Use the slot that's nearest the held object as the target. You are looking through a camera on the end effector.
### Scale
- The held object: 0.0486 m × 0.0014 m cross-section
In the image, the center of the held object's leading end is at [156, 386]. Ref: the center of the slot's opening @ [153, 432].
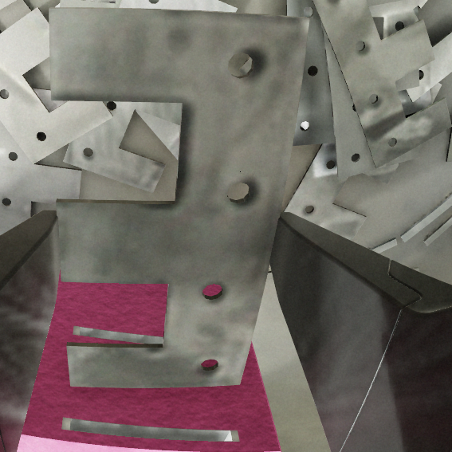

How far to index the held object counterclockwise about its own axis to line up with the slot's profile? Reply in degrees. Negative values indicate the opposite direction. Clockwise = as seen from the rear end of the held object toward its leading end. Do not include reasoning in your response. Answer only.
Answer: 0
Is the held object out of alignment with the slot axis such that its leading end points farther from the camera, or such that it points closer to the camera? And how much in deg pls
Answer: Farther, 4°
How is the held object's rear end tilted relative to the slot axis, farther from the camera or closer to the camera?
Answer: Closer
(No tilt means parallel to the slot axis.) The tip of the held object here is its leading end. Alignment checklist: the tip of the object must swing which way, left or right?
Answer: left
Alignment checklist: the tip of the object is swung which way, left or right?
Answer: right
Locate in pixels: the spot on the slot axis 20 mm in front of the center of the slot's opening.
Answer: [167, 396]
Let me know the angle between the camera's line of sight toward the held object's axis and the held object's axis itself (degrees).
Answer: 38°
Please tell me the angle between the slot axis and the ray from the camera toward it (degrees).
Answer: 35°
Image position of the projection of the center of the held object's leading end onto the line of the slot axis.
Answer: [168, 393]
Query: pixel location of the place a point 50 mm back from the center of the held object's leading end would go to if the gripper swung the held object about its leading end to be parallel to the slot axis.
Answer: [201, 248]
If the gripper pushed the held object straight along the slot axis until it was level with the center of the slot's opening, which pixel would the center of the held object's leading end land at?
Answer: [141, 425]
